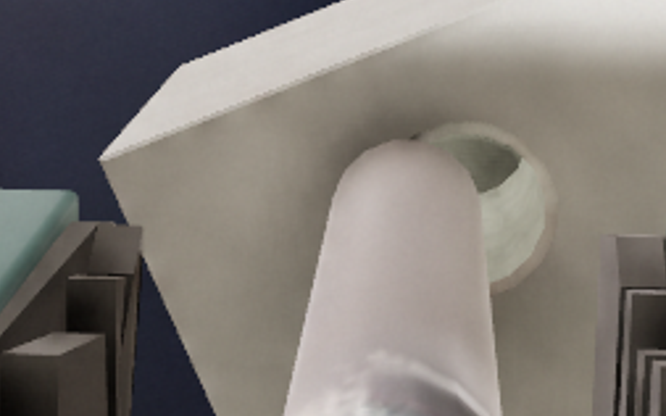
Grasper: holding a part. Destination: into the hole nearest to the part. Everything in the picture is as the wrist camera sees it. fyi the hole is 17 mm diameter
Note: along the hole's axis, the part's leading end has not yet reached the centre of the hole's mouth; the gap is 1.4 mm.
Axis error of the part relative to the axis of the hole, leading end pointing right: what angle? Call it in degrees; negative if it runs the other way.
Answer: -1

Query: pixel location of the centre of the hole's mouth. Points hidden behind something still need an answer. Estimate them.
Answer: [465, 211]

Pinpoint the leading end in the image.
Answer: [406, 212]

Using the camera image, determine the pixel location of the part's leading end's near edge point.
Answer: [408, 139]

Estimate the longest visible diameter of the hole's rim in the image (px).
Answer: 161 px

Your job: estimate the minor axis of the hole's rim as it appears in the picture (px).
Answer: 152 px

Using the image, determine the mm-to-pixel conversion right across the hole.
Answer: 9.3

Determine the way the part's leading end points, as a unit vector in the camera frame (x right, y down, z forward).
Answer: [0.02, -0.23, 0.97]

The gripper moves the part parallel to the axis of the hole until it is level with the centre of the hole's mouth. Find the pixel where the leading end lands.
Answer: [406, 208]

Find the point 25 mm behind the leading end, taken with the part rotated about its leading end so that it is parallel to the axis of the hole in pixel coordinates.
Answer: [399, 284]
